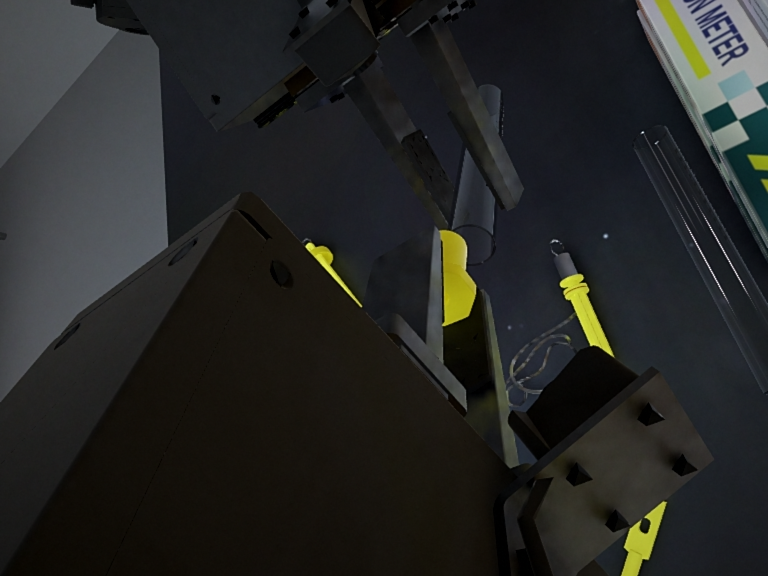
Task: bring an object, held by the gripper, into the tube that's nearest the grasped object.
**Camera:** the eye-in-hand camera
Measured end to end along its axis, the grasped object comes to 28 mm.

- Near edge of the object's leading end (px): [447, 229]
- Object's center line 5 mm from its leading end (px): [443, 256]
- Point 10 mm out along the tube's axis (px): [468, 262]
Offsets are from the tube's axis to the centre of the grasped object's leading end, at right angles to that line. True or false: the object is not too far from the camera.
True
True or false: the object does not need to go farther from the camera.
False
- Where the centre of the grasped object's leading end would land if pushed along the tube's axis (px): [446, 239]
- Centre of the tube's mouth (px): [470, 246]
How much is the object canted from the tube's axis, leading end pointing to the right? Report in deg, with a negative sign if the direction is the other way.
-1
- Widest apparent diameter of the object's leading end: 44 px
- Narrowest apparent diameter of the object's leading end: 36 px
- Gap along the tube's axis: 6 mm
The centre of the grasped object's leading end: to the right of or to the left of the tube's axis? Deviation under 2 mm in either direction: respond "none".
Left
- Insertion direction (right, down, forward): [0.18, -0.63, 0.75]
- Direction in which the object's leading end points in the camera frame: [0.17, -0.63, 0.76]
